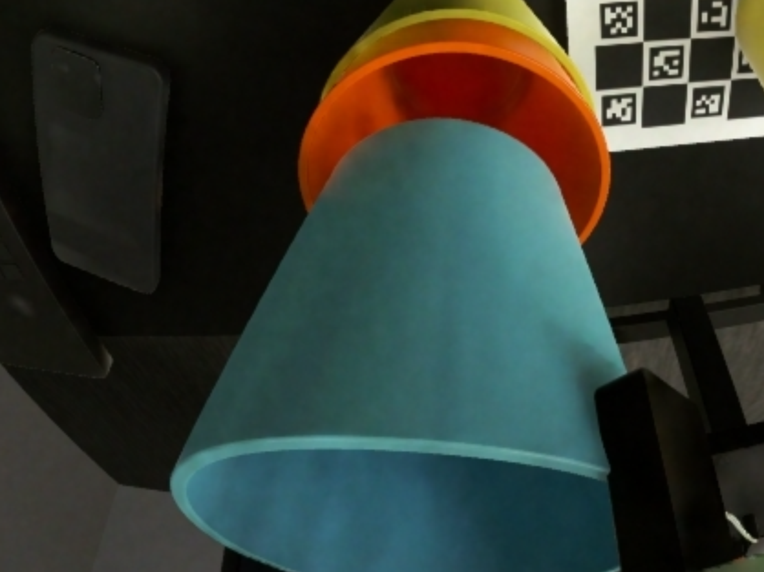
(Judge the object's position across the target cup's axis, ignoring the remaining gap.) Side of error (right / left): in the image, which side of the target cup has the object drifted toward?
Left

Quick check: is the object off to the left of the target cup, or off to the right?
It's off to the left.

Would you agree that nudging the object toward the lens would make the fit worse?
No

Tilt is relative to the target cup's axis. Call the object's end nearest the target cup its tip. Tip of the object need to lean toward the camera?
No

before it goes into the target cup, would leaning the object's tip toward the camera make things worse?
yes

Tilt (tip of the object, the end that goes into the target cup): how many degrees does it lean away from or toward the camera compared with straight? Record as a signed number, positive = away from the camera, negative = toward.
-2°
